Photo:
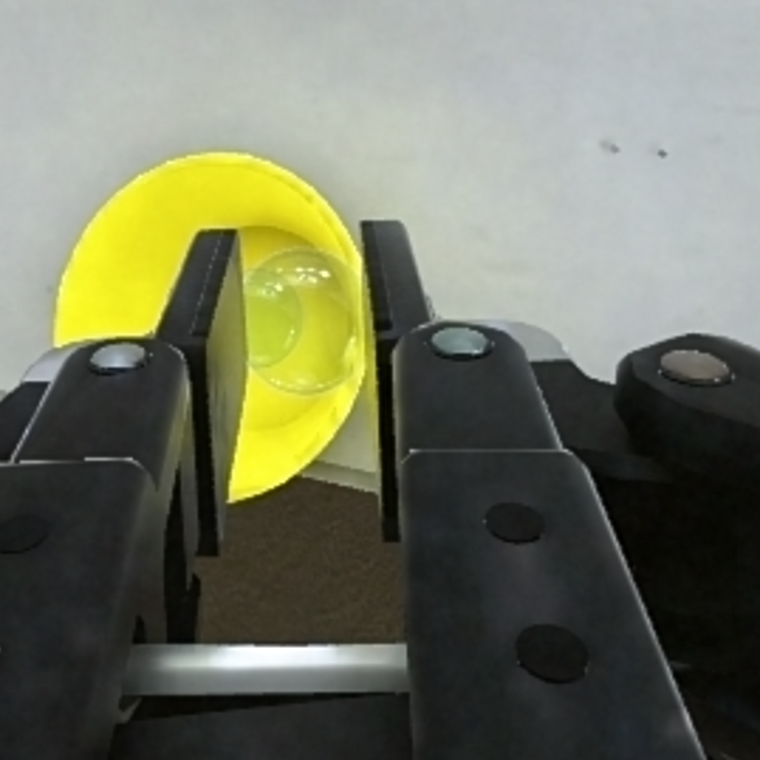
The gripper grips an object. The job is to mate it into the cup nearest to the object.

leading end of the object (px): (304, 318)
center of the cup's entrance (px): (203, 317)
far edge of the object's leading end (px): (235, 311)
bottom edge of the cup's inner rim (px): (177, 489)
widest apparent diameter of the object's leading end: 146 px
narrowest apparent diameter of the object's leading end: 139 px
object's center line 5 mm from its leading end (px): (303, 324)
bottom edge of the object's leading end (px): (296, 391)
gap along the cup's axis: 30.6 mm
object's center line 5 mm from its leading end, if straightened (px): (295, 316)
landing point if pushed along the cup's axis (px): (347, 325)

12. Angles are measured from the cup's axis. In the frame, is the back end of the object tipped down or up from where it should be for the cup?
down

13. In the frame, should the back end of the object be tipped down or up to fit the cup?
up

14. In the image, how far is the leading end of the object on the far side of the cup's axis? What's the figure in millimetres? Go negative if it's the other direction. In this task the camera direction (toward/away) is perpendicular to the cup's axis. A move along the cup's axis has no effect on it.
-25.6

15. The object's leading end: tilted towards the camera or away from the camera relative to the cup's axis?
away

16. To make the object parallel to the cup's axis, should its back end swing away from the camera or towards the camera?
away
